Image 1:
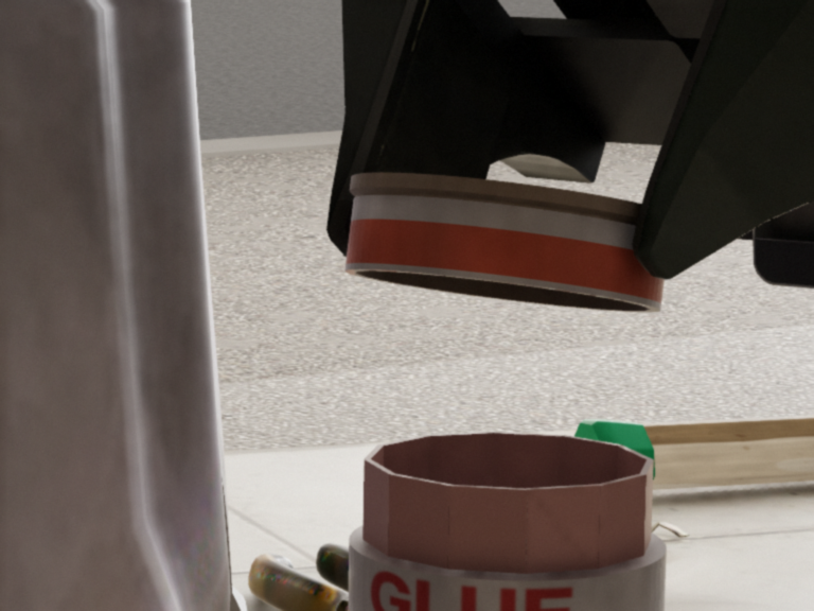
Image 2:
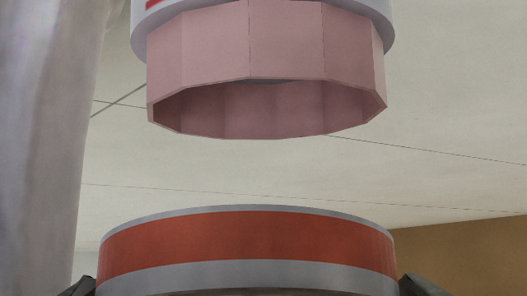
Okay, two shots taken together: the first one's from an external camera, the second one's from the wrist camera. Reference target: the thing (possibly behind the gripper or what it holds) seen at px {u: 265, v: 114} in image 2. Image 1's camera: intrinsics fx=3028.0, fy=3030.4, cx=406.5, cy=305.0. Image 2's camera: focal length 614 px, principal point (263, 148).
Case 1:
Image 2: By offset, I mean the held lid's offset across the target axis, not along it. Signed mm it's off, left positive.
5.3 mm
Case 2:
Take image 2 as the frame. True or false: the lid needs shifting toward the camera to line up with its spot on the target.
False
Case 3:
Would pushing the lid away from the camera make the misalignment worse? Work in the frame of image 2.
No
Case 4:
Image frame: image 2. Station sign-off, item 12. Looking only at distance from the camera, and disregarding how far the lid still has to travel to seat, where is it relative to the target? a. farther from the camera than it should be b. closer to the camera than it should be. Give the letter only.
b
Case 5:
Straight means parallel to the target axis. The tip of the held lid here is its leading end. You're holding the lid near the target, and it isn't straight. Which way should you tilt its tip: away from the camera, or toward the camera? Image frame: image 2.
toward
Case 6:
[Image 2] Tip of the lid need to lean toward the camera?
Yes
